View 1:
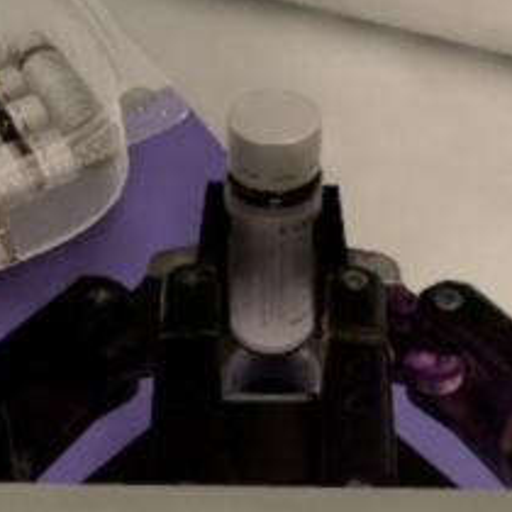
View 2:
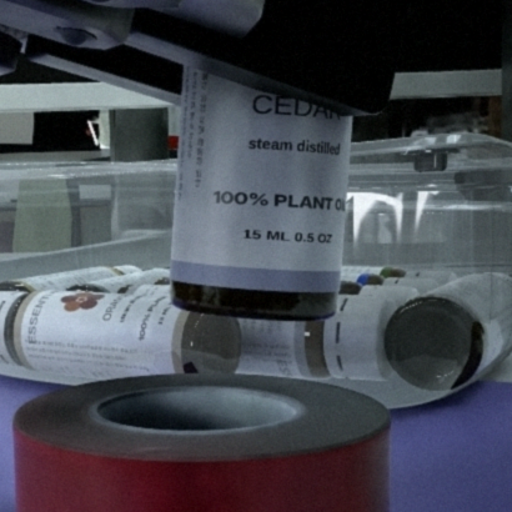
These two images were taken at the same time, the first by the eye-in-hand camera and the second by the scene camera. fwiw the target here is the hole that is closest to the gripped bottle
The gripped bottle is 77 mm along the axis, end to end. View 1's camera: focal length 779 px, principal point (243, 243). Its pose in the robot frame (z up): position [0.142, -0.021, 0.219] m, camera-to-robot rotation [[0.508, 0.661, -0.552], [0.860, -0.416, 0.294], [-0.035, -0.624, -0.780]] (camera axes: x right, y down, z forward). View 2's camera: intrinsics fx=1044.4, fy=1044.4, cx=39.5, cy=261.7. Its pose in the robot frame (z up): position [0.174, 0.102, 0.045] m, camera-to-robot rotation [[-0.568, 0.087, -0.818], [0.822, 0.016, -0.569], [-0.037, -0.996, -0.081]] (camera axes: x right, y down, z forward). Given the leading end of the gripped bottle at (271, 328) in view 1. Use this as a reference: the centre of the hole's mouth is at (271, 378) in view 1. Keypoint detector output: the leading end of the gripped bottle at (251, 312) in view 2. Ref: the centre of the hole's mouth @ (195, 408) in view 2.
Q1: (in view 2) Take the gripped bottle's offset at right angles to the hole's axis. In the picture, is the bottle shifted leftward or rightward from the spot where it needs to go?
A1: It's shifted rightward.

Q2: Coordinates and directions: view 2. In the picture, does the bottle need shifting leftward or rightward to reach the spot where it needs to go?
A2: It needs shifting leftward.

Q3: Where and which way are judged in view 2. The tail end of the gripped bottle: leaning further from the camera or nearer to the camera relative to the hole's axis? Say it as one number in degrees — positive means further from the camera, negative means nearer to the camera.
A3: 2

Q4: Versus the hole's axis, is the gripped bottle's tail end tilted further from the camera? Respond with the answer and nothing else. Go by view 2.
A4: yes
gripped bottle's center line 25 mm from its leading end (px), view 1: (272, 271)
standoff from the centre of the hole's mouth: 13 mm
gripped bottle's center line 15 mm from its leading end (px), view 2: (258, 206)
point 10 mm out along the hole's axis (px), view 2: (193, 337)
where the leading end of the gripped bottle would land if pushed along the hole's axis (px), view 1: (272, 351)
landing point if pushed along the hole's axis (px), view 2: (253, 400)

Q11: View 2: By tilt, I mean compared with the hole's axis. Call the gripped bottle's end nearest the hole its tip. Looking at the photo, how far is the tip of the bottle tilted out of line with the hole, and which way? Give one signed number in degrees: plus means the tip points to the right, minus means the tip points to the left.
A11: -5°

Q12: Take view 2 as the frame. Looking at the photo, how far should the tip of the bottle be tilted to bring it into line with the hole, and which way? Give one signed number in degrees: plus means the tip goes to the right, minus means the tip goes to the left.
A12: 5°
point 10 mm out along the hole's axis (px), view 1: (271, 361)

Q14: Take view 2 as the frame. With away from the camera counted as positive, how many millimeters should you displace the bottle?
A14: -5 mm

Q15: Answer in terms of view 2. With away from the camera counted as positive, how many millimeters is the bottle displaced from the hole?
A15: 5 mm
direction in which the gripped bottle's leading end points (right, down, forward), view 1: [0.02, 0.70, 0.72]

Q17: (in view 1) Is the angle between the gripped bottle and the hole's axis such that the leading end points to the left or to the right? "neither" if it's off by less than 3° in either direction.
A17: neither

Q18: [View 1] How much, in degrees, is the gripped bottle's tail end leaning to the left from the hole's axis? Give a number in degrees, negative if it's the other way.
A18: -1
